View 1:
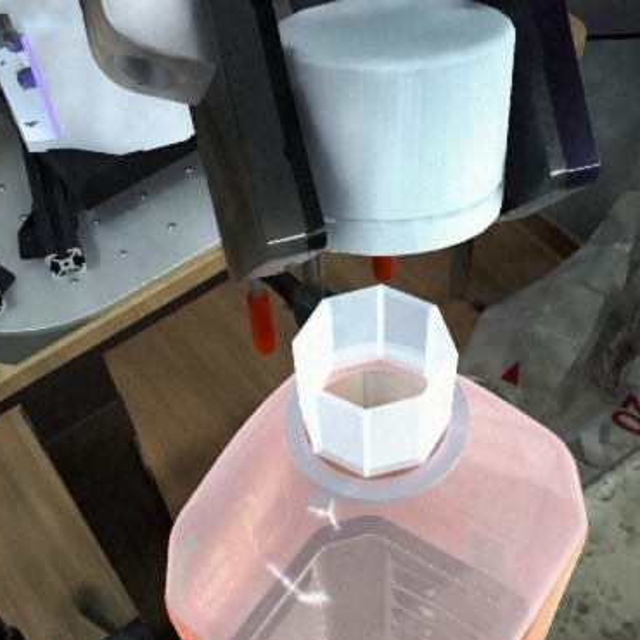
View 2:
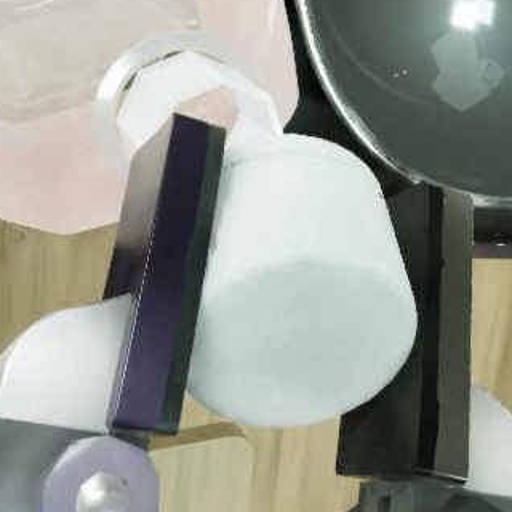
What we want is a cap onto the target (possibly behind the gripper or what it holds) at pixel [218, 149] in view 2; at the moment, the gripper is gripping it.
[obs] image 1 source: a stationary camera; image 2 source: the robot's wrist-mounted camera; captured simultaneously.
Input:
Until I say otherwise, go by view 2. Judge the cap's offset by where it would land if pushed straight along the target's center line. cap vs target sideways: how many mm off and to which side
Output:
2 mm, left
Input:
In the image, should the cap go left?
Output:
No
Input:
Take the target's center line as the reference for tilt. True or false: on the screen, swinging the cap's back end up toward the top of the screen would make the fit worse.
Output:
False
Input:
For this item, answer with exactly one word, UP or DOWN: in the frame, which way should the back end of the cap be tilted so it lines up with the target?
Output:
UP
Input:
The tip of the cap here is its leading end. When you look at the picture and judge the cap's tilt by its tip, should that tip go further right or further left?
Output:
The tip should go further left.
